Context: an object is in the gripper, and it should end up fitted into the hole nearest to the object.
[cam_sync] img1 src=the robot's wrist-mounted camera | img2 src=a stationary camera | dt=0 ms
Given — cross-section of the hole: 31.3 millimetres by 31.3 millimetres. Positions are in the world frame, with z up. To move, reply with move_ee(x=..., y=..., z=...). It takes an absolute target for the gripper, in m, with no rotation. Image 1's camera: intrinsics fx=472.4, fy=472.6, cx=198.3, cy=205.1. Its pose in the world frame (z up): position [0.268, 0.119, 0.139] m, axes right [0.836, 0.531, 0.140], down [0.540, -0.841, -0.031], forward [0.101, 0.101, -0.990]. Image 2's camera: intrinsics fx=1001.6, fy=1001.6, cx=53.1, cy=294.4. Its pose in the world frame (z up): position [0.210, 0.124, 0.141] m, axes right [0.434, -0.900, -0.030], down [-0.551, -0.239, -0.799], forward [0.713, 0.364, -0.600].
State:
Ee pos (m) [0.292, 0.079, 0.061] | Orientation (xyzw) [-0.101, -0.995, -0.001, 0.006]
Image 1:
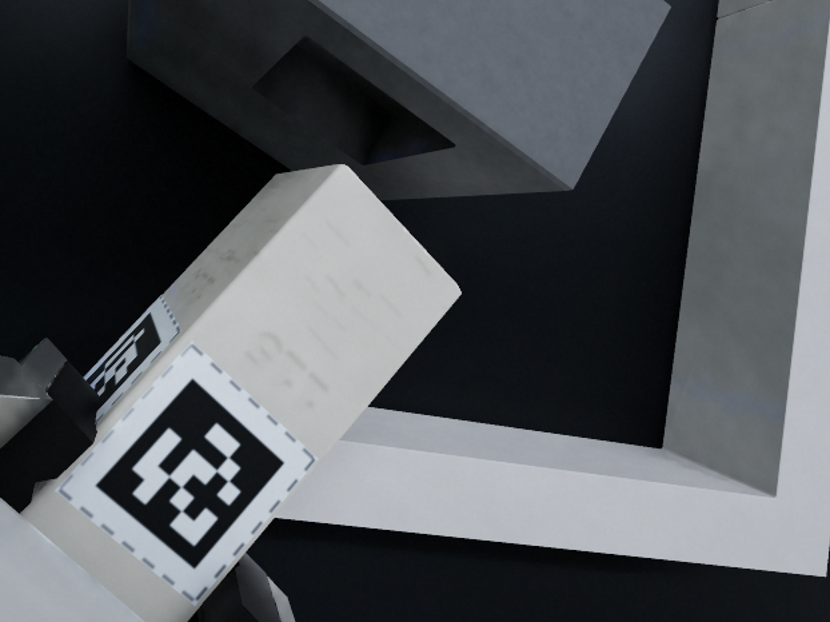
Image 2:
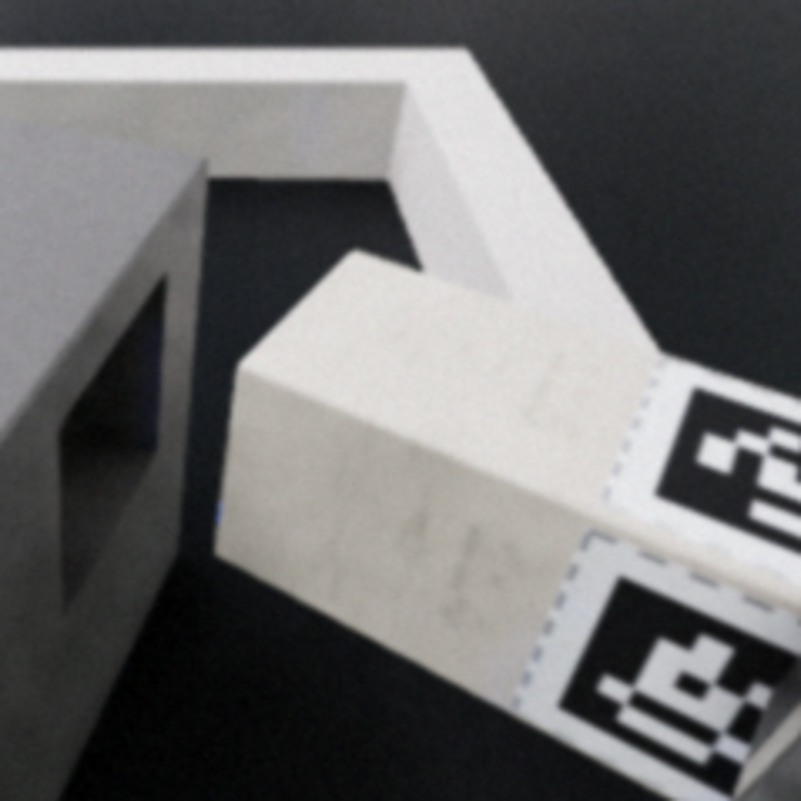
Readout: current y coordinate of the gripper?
0.079 m
